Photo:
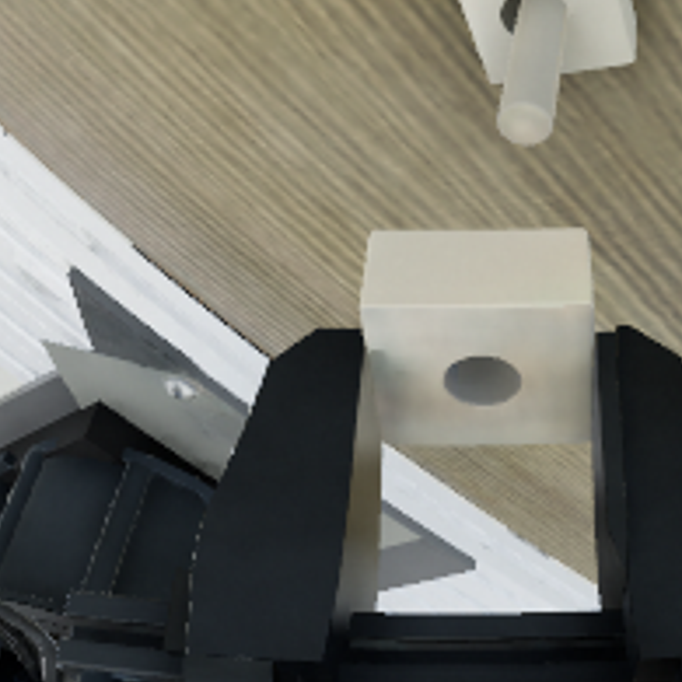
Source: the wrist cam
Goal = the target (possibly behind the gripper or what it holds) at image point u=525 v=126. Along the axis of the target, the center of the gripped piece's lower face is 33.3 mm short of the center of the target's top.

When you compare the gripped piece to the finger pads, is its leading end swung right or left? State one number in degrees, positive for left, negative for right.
0.1
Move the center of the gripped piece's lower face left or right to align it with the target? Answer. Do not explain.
Right
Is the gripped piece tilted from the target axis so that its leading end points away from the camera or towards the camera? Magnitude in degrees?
4.8° away
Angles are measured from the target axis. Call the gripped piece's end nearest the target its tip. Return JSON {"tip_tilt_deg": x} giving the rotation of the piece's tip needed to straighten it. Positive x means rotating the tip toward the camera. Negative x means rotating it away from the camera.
{"tip_tilt_deg": 4.8}
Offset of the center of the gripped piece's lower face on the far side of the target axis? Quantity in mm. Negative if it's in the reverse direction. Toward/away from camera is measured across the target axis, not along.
5.9
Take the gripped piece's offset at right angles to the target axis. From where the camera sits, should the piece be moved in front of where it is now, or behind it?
in front
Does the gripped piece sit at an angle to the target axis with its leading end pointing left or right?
Left
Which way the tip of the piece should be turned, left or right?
It should be turned to the right.
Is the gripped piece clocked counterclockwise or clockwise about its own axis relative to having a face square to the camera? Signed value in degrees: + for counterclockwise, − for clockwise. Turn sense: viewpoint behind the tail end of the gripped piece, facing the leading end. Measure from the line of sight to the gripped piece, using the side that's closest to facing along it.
3.3
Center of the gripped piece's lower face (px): (482, 302)
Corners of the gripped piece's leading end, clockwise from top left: (366, 228), (589, 224), (586, 366), (388, 369)
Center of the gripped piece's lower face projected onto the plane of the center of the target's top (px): (508, 151)
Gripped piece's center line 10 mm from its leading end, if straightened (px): (473, 357)
